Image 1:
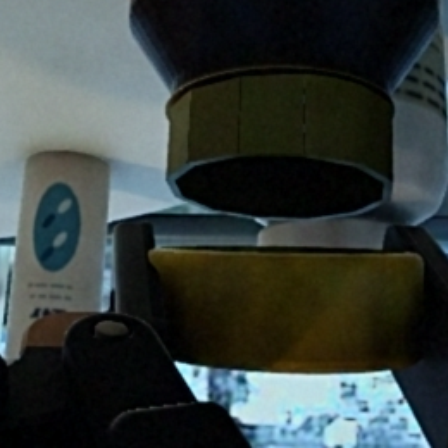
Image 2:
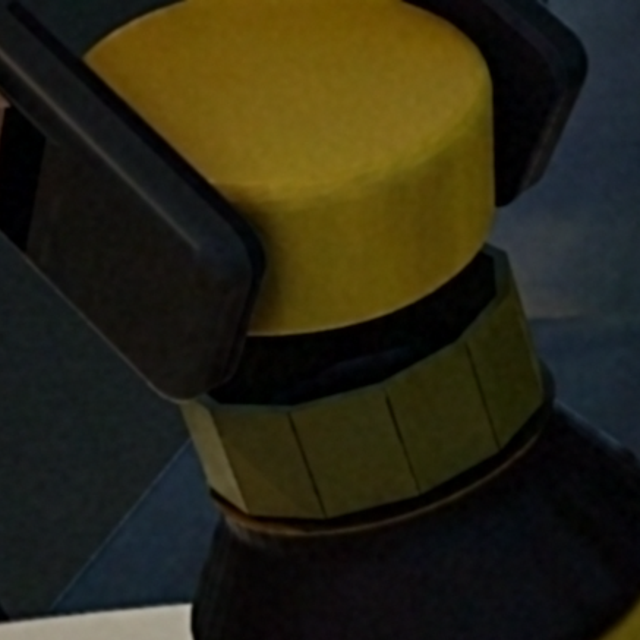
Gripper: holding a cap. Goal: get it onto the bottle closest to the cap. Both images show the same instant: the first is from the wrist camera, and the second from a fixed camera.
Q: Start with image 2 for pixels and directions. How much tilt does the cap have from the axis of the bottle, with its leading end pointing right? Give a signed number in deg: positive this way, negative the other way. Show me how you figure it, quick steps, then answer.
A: Leading end at (284, 223)
10 mm back along its center line: (276, 136)
If it were straight, that would be at (253, 133)
The difference has a component of 20.8 px right
At about 10.26 px/mm, that's 20.8 / 10.26 = 2.0 mm
Its rear end leans asin(2.0 / 10) = 12° that way, so its leading end points left
So: -12

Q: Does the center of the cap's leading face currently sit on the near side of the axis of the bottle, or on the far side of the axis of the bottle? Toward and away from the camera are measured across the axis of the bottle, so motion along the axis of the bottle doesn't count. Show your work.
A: Image 2: leading end at (284, 223), bottle at (339, 316)
Image 1: leading end at (280, 247), bottle at (278, 191)
Let g be the gap along the axis, d the offset away from image 2's camera, and s the offset to the right in image 2
s ≈ -2.2 mm
In image 2 it looks 10.5 mm out along the axis: 0.91 g + 0.42 d = 10.5
In image 1 it looks 0.5 mm across the axis (right is positive): 0.73 d + 0.69 s = 0.5
Solving: g = 10.3 mm, d = 2.8 mm
So: Far side

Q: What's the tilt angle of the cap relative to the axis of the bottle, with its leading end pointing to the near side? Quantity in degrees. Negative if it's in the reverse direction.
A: -11

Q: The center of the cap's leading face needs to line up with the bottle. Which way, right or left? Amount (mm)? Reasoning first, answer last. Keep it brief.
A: Leading end at (284, 223), bottle at (339, 316)
Gap along the axis ≈ 10.3 mm
Pushed straight on, it lands at (315, 312)
Its miss has a component of 21.9 px left
Scale that way ≈ 9.89 px/mm
Offset = 21.9 / 9.89 = 2.2 mm
So: 2.2 mm right
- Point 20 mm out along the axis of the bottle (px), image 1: (276, 314)
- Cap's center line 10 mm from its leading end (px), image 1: (280, 313)
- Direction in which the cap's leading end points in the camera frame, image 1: [0.02, -1.00, 0.08]
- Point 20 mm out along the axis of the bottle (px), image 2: (279, 138)
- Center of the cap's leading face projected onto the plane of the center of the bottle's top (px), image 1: (281, 184)
